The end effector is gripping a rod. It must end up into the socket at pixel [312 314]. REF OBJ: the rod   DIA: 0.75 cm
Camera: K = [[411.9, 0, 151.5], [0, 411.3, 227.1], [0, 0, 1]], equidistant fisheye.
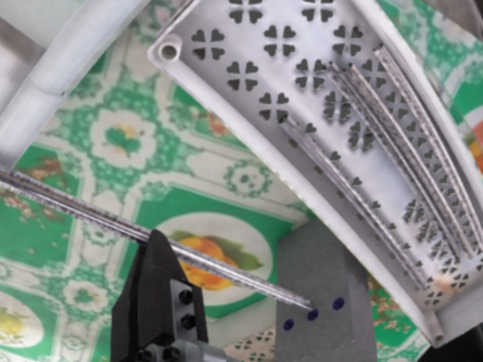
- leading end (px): (309,306)
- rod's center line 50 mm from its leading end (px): (259,285)
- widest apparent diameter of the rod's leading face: 12 px
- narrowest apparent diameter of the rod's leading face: 10 px
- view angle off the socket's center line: 45°
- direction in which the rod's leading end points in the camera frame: [0.79, 0.35, 0.49]
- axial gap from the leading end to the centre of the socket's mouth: 16.5 mm
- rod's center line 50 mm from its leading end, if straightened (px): (259,264)
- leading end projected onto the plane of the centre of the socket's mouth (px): (323,317)
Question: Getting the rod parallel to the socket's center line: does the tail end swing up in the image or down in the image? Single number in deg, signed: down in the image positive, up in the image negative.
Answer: -10
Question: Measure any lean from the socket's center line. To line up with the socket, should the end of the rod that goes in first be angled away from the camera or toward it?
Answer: toward
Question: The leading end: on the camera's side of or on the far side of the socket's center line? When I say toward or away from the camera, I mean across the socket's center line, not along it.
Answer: camera's side
